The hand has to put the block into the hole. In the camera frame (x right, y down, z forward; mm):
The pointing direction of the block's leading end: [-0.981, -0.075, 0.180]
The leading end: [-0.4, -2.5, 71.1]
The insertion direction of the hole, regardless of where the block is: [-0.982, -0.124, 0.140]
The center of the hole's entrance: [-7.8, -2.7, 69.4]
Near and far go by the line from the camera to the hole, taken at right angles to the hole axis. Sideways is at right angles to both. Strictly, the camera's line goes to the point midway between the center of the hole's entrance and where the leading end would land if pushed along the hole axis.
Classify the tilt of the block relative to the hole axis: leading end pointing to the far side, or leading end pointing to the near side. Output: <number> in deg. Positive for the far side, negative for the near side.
2
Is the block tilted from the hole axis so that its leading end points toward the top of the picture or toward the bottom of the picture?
down
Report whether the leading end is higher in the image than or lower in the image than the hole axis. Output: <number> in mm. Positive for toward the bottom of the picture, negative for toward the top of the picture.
-1
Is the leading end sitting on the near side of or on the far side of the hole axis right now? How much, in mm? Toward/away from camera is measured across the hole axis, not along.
far side, 3 mm
